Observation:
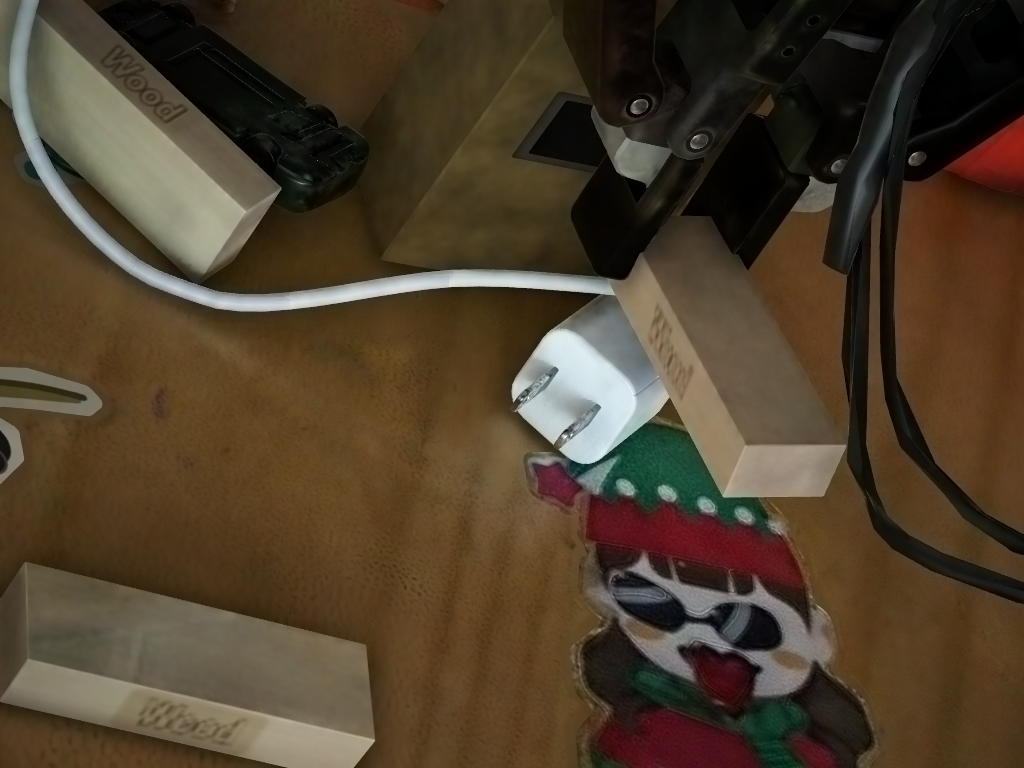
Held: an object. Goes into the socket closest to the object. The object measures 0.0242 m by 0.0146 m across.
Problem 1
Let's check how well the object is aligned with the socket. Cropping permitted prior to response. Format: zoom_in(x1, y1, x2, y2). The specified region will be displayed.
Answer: zoom_in(360, 60, 960, 660)
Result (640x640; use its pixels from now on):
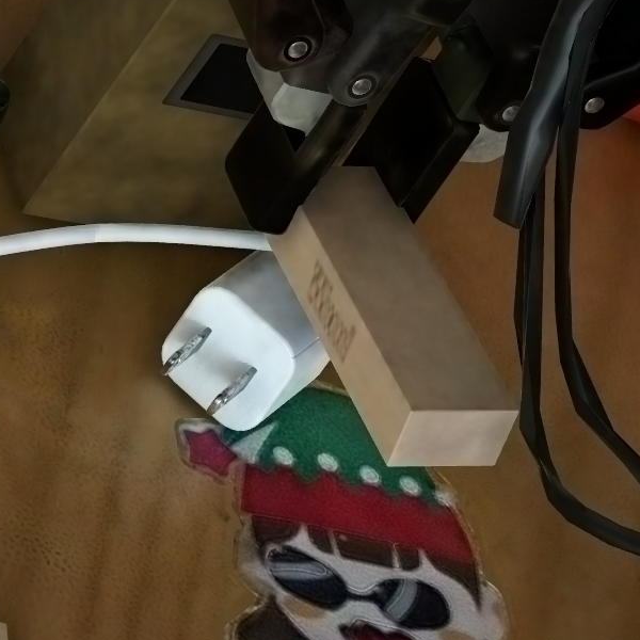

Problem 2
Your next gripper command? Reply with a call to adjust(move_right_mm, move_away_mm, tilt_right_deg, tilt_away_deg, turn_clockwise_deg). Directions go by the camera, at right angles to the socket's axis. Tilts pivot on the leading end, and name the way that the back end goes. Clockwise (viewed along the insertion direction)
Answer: adjust(-5.3, -2.0, -8, 6, 9)

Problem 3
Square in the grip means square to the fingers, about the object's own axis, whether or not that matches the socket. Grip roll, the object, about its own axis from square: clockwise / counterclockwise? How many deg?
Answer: Counterclockwise, 9°

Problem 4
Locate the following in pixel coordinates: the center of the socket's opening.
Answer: (255, 82)

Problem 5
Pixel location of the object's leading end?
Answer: (317, 192)

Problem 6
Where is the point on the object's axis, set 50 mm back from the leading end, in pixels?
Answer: (406, 353)

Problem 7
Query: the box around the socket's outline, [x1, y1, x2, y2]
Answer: [179, 42, 331, 121]

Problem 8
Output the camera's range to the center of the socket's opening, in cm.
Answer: 91.8 cm

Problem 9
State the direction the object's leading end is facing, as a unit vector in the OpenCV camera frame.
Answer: [-0.33, -0.66, 0.68]

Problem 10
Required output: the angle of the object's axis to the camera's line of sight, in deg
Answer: 47°

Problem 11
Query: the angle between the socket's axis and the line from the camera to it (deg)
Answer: 51°

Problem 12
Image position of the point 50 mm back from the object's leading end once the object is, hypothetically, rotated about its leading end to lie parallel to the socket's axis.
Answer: (379, 383)

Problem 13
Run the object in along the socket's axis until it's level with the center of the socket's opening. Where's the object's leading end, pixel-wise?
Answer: (281, 80)
